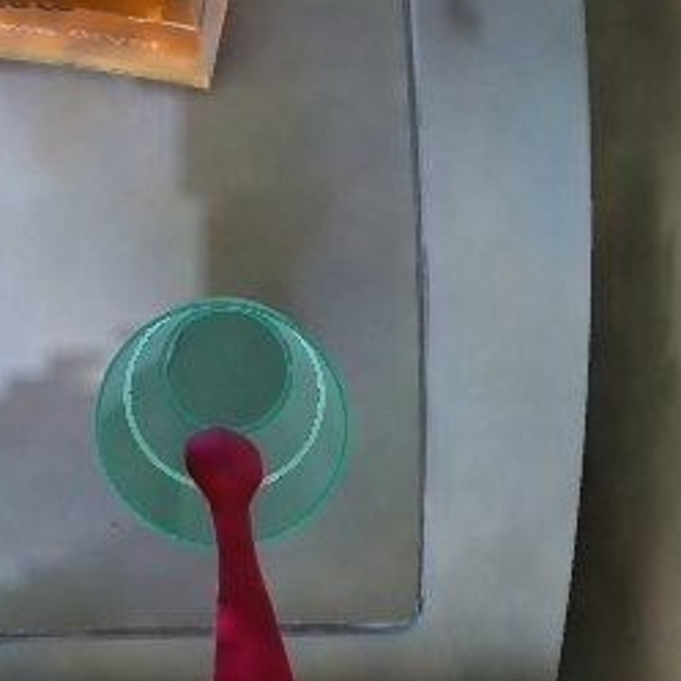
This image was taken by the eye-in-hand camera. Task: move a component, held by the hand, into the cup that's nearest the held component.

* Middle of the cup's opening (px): (221,428)
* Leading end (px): (220,429)
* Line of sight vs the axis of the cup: 12 deg

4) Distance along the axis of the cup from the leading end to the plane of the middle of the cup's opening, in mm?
Hard to tell from nearly end-on: about 0 to 17 mm. A side view would help.
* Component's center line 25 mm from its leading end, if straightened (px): (218,445)
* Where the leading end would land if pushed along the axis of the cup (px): (220,428)
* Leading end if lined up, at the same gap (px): (221,429)

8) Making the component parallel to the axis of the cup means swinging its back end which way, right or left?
Left

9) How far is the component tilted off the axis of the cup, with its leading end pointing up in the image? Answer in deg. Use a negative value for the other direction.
14

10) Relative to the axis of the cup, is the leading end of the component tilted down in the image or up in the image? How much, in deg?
Up, 14 deg
